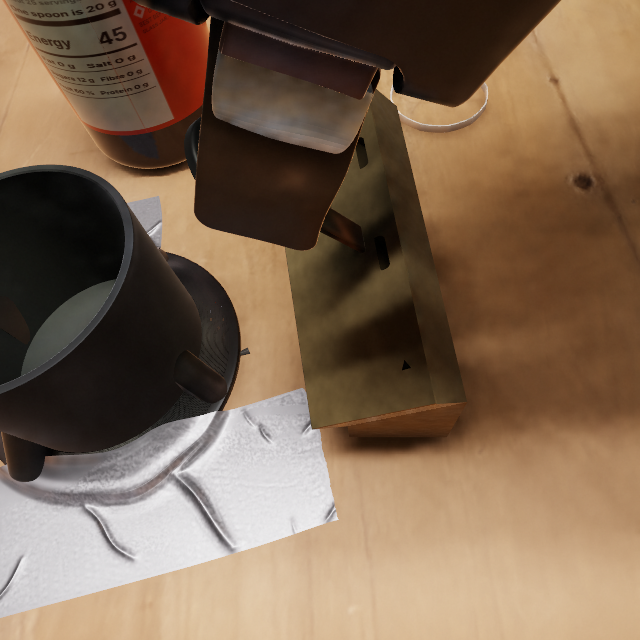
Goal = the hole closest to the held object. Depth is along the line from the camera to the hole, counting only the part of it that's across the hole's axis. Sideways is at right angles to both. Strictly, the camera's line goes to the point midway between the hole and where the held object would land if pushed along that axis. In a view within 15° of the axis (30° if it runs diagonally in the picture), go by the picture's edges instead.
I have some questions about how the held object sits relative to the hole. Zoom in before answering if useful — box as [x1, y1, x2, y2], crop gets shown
[300, 190, 410, 300]
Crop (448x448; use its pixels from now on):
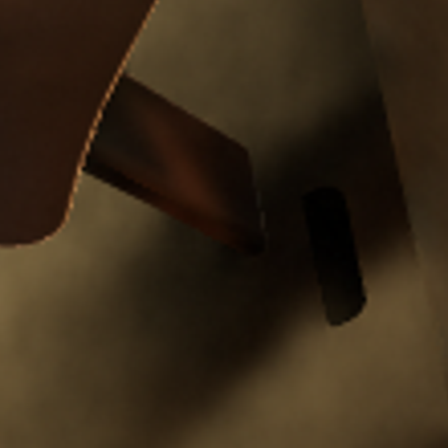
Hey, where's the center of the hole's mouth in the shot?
(334, 253)
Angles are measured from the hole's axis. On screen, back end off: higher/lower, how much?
Higher, 4.6°
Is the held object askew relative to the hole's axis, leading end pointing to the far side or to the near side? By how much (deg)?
far side, 1.7 degrees
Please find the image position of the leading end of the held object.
(254, 202)
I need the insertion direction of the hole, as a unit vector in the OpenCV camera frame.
[0.65, 0.11, 0.75]
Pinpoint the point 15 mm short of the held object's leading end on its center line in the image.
(122, 128)
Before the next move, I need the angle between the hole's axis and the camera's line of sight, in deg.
36.0 degrees
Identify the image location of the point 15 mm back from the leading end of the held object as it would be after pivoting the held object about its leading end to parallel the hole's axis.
(110, 144)
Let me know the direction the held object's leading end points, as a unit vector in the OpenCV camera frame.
[0.60, 0.17, 0.78]
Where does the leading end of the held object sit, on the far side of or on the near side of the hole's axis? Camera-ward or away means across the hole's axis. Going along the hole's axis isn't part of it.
far side
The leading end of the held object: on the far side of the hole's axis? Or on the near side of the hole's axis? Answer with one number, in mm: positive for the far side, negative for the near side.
+1.9
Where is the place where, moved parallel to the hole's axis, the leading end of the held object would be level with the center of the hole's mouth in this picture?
(319, 228)
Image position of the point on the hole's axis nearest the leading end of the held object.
(269, 228)
